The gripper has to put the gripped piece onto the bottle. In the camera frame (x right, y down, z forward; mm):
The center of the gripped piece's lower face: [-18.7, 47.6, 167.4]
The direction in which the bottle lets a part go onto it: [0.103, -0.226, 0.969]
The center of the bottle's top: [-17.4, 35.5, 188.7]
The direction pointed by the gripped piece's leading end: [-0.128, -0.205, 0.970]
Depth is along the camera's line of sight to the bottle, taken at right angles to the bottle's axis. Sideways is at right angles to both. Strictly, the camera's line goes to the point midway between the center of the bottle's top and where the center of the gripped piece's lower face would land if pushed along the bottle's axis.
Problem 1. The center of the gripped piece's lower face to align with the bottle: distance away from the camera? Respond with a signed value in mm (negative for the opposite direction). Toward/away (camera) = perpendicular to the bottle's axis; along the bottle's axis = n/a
-6.0
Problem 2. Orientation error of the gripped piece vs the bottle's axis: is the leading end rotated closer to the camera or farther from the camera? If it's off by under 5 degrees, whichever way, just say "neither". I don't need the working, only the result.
Farther
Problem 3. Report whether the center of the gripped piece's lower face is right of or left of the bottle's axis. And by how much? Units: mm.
3.8 mm right
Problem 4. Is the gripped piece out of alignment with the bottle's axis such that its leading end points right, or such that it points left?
Left
